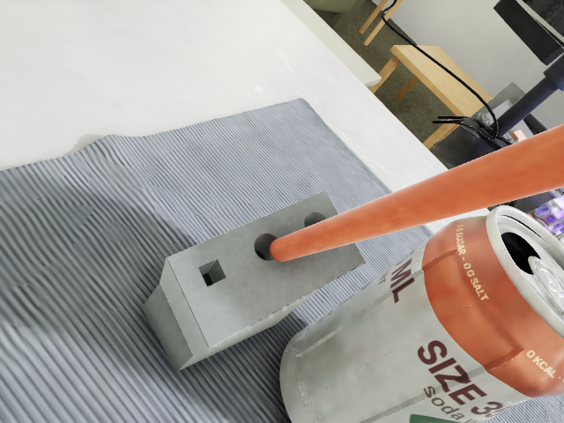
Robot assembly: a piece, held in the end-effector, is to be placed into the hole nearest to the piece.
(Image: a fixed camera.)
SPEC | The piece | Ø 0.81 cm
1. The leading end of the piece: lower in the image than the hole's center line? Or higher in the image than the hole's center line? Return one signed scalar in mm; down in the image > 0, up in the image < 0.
1
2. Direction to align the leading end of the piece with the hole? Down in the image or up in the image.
Up
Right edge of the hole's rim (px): (281,248)
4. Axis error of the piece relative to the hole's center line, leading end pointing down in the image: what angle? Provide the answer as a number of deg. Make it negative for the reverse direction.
-8.1
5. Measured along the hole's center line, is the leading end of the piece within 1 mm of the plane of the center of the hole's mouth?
Yes
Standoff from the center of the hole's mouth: 1 mm
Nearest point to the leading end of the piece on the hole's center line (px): (268,246)
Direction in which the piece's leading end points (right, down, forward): [-0.38, 0.21, 0.90]
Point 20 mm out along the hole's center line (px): (285,228)
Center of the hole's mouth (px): (267,246)
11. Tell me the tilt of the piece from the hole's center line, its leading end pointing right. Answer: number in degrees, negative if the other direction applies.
-4.8
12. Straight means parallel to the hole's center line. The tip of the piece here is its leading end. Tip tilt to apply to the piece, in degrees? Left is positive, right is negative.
-4.8°
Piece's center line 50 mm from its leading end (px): (357,224)
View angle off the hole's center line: 23.2 degrees
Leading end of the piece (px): (279,250)
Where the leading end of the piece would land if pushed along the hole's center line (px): (279,251)
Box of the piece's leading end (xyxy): [268, 239, 290, 262]
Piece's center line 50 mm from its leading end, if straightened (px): (341,195)
